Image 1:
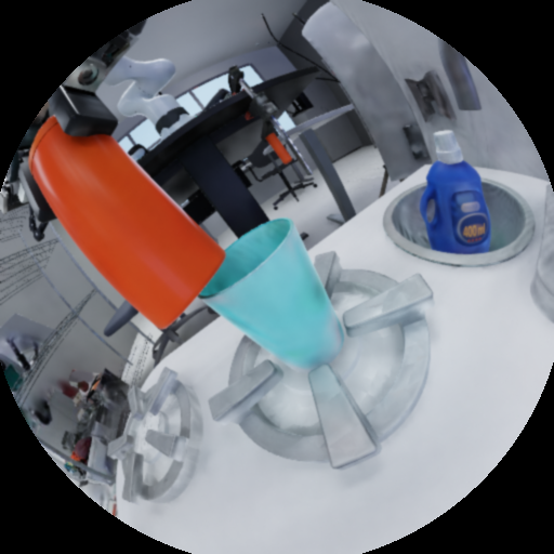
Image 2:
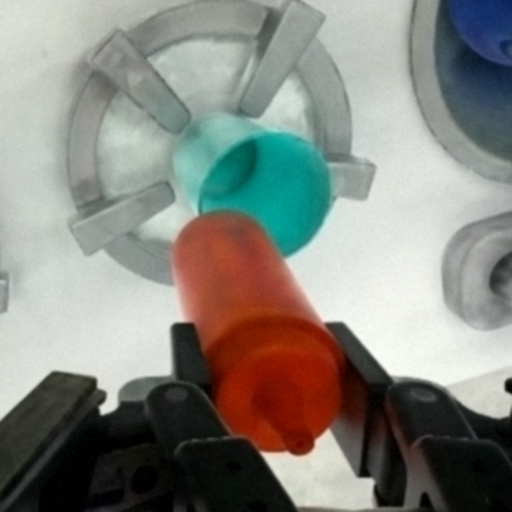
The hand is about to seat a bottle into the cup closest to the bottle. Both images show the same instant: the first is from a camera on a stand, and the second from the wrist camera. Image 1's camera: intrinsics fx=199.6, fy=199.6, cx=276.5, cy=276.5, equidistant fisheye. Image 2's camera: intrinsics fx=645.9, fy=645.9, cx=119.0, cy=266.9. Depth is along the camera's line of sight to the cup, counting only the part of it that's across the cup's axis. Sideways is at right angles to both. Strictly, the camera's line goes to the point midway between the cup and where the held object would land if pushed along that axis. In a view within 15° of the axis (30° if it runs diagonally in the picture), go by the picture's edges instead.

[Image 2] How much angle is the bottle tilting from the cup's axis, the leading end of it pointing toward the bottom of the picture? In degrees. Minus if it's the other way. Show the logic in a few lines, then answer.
Leading end at x=221, y=257
50 mm back along its center line: x=245, y=313
If it were straight, that would be at x=269, y=324
The difference has a component of 11.8 px toward the top of the picture
At about 3.15 px/mm, that's 11.8 / 3.15 = 3.7 mm
Its rear end leans asin(3.7 / 50) = 4° that way, so its leading end points toward the bottom of the picture
Final answer: +4
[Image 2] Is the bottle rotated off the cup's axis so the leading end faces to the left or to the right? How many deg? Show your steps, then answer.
Leading end at x=221, y=257
50 mm back along its center line: x=245, y=313
If it were straight, that would be at x=269, y=324
The difference has a component of 24.2 px to the left
At about 3.44 px/mm, that's 24.2 / 3.44 = 7.0 mm
Its rear end leans asin(7.0 / 50) = 8° that way, so its leading end points to the right
Final answer: 8 degrees right
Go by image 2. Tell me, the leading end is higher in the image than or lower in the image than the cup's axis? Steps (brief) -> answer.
Leading end at x=221, y=257, cup at x=266, y=201
Gap along the axis ≈ 4.0 mm
Pushed straight in, it lands at x=218, y=252
Its miss has a component of 49.4 px toward the bottom of the picture
Scale that way ≈ 2.66 px/mm
Offset = 49.4 / 2.66 = 18.6 mm
Final answer: Lower
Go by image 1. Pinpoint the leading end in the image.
x=193, y=290
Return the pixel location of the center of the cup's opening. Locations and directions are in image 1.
x=240, y=253
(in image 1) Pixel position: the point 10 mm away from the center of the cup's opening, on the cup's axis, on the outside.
x=225, y=234
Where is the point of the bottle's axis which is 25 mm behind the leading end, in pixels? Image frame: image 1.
x=142, y=241
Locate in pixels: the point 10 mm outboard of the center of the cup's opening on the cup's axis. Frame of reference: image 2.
x=275, y=210
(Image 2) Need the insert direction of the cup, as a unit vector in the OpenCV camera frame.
[-0.12, -0.40, 0.91]
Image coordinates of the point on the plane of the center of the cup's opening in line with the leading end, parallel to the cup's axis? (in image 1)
x=200, y=298
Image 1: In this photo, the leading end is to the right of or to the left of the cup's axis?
Left
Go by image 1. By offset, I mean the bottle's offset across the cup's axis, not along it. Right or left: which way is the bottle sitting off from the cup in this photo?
left
